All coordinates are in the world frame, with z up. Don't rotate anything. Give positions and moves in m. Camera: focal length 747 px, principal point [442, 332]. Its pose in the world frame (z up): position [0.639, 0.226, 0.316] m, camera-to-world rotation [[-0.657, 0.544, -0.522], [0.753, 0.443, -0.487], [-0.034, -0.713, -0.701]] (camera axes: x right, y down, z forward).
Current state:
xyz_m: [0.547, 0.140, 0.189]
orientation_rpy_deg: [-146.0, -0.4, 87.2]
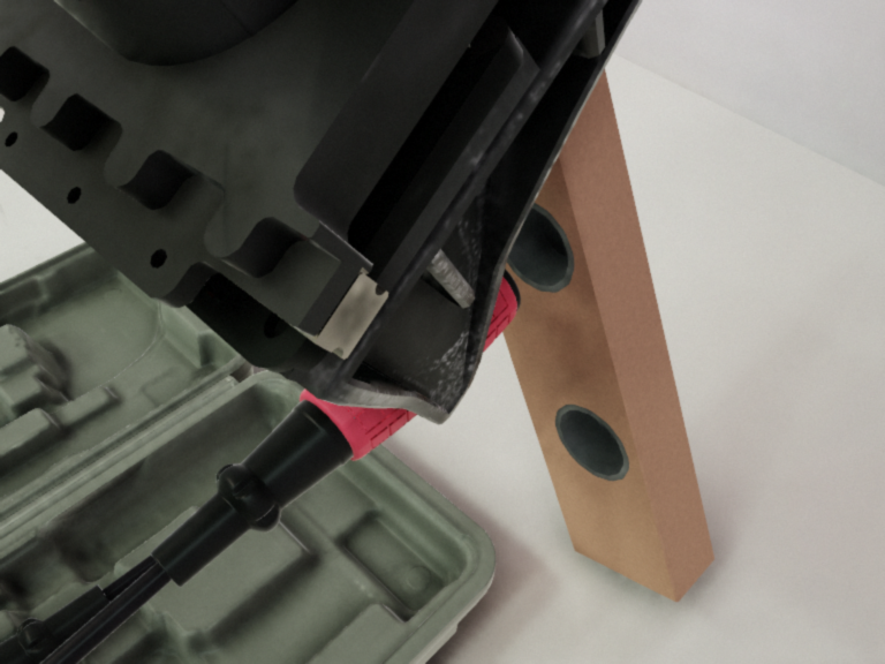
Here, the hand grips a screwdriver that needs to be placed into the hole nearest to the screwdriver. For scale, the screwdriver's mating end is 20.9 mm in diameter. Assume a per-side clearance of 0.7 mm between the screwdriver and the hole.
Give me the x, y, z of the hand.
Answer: [0.547, 0.140, 0.189]

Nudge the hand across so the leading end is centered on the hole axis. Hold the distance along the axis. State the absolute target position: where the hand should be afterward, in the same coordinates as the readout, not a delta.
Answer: [0.547, 0.140, 0.193]
